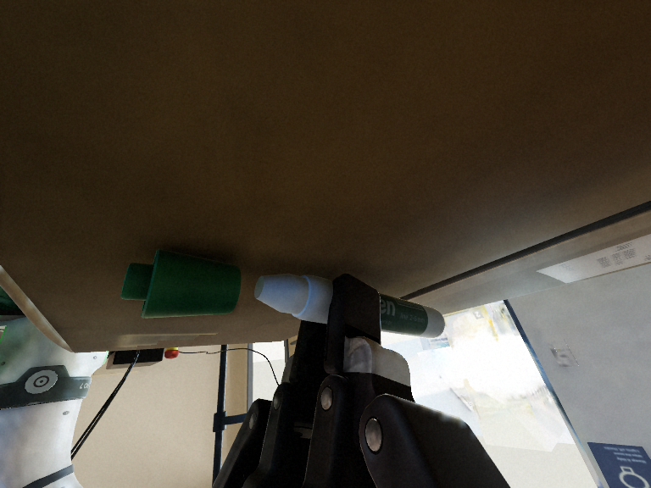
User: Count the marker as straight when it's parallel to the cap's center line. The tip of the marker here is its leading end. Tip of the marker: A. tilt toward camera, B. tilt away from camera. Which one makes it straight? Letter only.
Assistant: A
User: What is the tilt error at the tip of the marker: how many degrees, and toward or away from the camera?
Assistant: 3° away from the camera
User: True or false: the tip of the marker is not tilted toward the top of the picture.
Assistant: False
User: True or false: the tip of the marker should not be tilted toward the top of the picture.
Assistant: True
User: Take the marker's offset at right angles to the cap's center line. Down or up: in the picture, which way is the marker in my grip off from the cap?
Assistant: up
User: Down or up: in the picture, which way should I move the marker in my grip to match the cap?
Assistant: down
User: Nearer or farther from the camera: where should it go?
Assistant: farther
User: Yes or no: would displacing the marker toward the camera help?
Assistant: No
